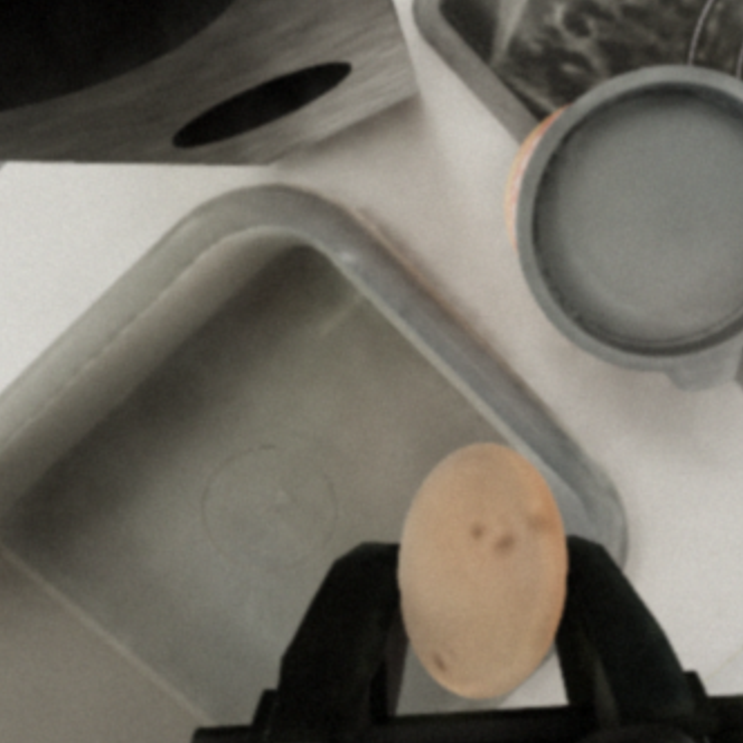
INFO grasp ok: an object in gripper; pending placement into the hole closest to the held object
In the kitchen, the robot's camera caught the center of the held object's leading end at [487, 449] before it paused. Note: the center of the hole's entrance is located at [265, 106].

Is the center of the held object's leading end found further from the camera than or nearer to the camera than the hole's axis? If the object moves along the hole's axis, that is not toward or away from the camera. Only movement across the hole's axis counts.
Further
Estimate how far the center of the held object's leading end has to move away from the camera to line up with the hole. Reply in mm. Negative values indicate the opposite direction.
-10
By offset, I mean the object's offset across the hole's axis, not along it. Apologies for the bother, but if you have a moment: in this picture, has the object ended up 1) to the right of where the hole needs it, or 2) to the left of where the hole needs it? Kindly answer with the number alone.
1
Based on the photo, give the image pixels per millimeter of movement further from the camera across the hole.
1.3
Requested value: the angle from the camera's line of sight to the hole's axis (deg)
78°
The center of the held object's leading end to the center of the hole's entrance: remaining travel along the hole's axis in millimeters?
81 mm
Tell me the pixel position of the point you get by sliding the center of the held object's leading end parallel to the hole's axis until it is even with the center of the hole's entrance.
[306, 100]
